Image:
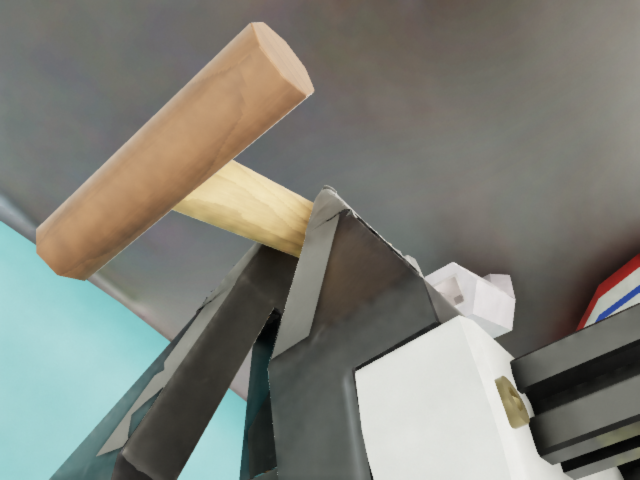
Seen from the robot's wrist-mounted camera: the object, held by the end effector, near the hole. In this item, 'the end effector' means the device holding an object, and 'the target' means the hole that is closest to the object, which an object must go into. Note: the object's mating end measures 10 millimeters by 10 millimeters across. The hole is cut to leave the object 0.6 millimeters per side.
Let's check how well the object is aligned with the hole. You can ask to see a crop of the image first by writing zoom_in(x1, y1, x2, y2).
zoom_in(380, 240, 500, 360)
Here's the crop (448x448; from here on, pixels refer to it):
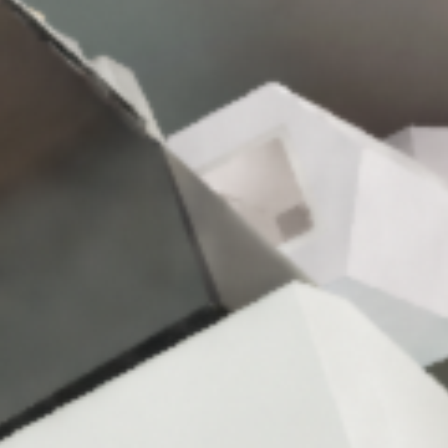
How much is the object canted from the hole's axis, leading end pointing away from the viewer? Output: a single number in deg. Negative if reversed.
5
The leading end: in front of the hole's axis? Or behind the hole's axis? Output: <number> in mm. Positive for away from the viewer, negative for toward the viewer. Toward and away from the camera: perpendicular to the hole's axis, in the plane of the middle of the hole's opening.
-4.1
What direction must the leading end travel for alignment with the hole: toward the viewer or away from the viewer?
Away
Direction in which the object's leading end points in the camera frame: [0.58, 0.26, 0.77]
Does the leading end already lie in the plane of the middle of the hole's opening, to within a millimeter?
No
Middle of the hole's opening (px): (253, 203)
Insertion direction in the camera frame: [0.65, 0.28, 0.71]
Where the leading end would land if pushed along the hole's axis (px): (284, 219)
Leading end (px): (124, 148)
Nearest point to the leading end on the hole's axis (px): (92, 131)
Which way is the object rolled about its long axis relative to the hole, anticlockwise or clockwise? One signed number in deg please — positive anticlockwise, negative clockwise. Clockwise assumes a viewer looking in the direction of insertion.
3
